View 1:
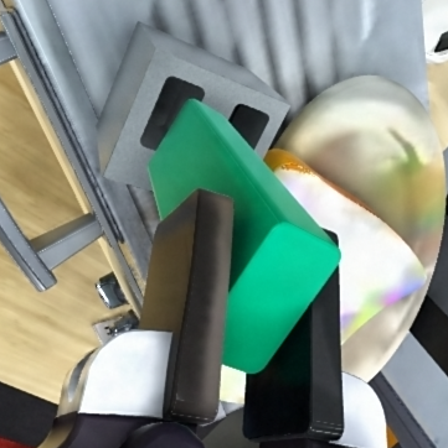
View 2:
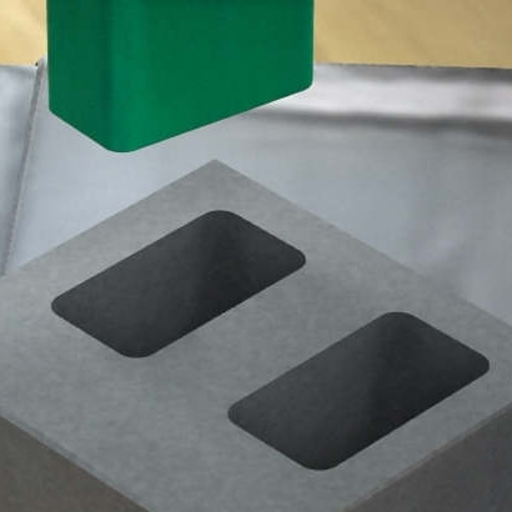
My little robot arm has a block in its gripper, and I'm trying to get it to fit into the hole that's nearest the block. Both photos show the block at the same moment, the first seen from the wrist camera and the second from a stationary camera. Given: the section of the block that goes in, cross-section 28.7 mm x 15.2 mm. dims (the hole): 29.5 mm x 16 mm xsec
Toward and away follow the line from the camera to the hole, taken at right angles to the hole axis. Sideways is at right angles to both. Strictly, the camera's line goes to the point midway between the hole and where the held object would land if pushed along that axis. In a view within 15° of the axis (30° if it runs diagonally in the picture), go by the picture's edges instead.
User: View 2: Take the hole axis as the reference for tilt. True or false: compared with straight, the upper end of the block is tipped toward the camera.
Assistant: False

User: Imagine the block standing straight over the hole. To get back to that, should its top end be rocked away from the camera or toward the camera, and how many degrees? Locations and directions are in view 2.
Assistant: Toward the camera, 5.1 degrees.

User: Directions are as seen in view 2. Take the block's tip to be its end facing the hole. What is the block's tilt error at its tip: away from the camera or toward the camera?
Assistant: The tip is off by 5.1° toward the camera.

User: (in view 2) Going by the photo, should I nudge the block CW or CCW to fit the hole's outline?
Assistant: Nudge it 8.2° CCW.
